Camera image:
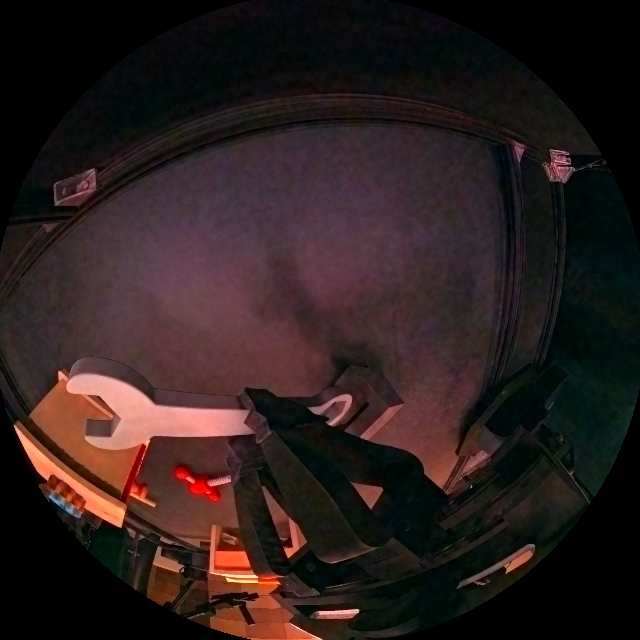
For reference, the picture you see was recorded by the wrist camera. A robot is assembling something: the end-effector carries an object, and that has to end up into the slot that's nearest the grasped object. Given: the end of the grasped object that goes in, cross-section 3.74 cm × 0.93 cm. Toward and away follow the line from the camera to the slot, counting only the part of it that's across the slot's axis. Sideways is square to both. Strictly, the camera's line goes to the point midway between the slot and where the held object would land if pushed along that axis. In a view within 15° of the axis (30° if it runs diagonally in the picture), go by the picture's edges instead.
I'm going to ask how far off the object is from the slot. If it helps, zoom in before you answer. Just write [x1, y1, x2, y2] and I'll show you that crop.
[120, 230, 430, 540]
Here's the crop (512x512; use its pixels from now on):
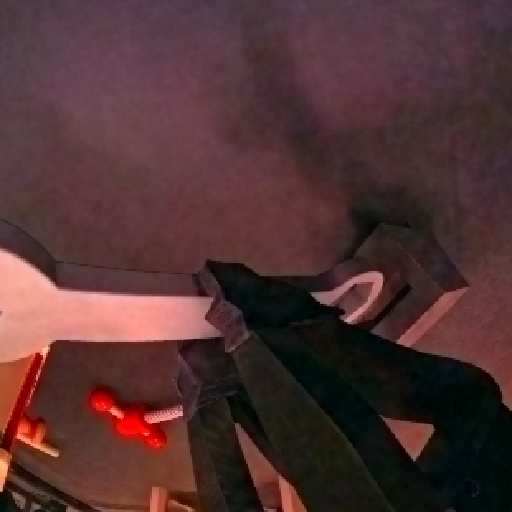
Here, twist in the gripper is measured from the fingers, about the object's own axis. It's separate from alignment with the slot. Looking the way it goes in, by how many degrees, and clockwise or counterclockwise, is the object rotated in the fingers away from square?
It's rotated 3° counterclockwise away from square.
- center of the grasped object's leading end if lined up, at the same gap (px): [370, 309]
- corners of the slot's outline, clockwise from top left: [397, 271], [412, 288], [360, 341], [347, 325]
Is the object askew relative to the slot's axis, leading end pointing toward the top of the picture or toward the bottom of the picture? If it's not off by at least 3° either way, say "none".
none
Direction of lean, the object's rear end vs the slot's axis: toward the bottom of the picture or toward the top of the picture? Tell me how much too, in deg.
0°
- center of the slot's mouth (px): [378, 308]
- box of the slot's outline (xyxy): [347, 271, 412, 341]
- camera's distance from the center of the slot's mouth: 17.9 cm
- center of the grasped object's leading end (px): [367, 293]
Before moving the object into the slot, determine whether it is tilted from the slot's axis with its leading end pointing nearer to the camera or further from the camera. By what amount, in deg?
nearer, 3°
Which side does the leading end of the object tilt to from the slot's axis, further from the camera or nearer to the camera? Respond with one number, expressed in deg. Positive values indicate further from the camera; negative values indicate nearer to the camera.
-3
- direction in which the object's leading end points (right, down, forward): [0.64, 0.23, 0.73]
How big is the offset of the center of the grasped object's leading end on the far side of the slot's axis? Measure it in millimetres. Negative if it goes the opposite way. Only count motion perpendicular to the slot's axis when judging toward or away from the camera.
0.0
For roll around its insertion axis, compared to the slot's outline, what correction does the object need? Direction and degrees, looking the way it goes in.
Clockwise 4°
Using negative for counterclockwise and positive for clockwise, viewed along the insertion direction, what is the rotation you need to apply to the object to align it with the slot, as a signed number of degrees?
+4°
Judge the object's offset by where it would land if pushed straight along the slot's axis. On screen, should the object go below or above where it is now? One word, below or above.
below
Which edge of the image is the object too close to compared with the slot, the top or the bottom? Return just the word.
top
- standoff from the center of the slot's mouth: 7.3 mm
